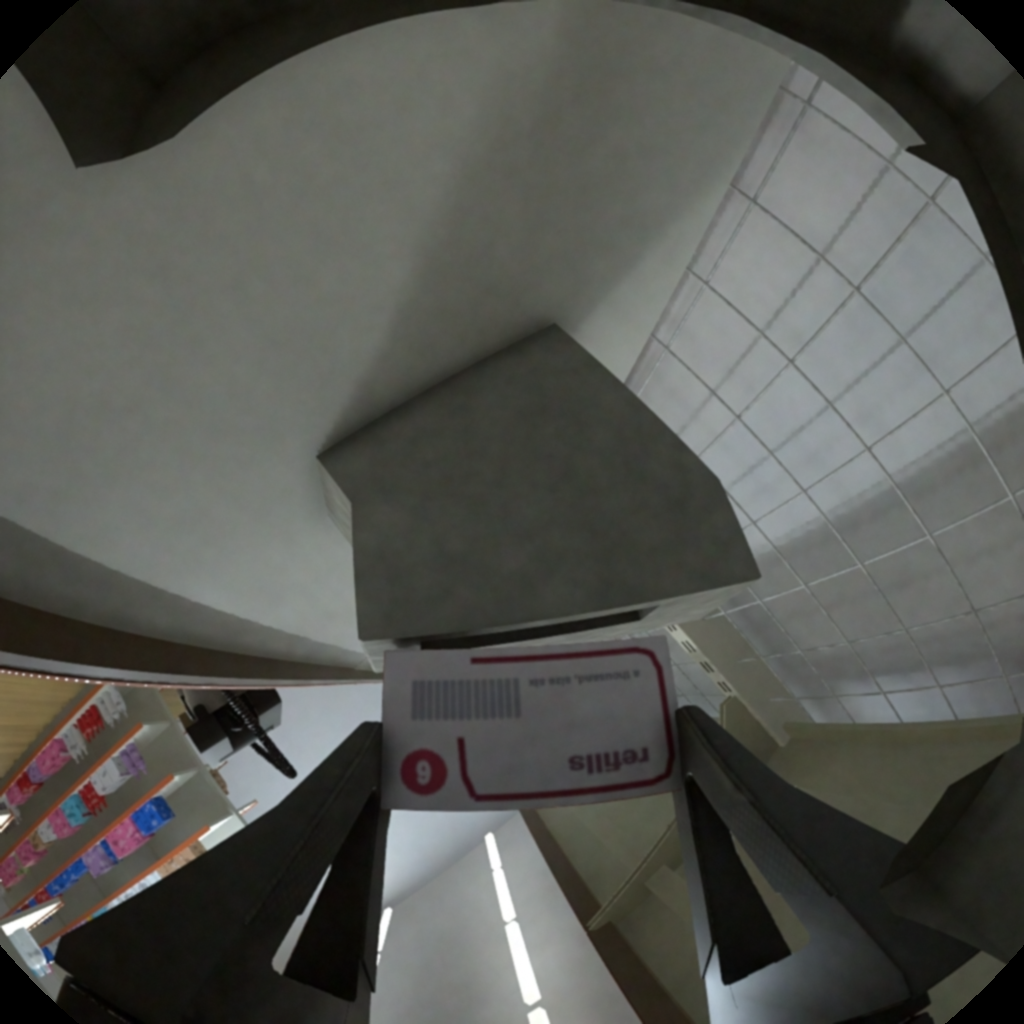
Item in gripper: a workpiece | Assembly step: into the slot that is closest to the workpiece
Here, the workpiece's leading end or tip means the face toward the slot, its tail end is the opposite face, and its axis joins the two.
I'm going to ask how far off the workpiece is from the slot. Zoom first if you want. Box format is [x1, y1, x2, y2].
[280, 390, 800, 910]
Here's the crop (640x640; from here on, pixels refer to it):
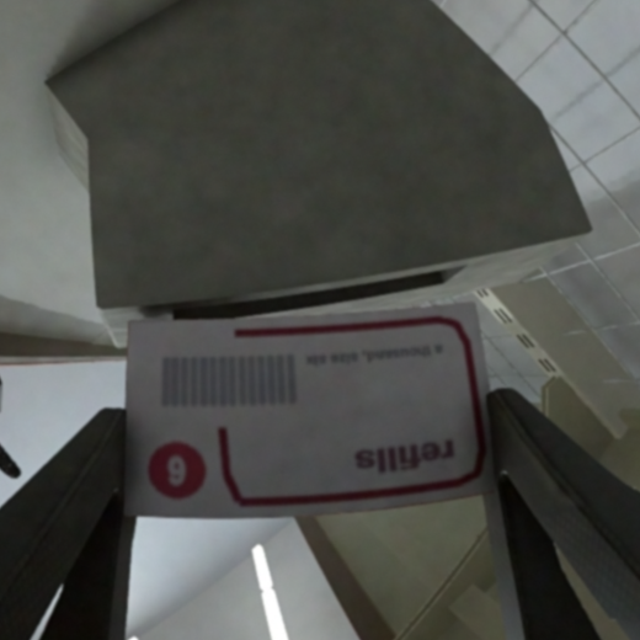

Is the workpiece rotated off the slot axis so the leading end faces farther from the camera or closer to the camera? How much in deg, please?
Farther, 5 deg

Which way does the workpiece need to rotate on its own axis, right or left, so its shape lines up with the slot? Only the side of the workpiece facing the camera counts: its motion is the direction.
Right

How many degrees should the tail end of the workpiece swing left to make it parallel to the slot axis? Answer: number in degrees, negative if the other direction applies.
-8

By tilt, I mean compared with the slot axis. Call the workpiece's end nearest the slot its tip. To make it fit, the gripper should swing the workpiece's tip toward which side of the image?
Left

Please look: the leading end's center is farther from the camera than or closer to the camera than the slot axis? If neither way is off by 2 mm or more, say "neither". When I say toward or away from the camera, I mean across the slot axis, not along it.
Closer

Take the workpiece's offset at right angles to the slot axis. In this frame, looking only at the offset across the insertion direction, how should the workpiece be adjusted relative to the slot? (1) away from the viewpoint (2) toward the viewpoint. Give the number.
1
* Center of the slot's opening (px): (325, 297)
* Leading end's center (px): (303, 324)
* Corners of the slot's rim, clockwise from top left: (172, 309), (468, 264), (443, 283), (172, 325)
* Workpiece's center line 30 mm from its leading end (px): (313, 479)
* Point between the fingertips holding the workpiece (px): (309, 427)
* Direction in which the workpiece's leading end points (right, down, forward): [-0.05, -0.83, 0.55]
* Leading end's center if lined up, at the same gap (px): (332, 329)
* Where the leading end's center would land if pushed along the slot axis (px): (295, 289)
